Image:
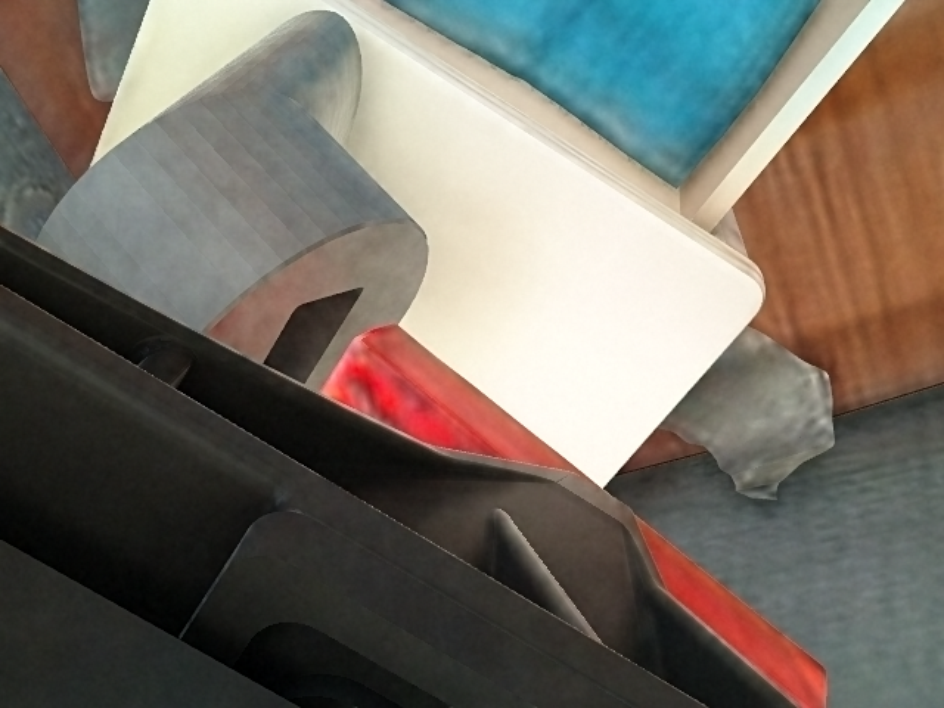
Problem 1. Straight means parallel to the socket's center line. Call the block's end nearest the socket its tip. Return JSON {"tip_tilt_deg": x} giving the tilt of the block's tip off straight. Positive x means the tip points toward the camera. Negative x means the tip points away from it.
{"tip_tilt_deg": 4}
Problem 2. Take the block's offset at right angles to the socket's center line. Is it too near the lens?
Yes
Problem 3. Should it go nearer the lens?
No
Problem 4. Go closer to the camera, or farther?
Farther.
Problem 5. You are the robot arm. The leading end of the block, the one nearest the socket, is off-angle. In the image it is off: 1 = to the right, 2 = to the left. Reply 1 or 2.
2
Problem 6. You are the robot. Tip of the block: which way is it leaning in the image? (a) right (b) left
b
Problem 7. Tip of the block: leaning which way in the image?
Left
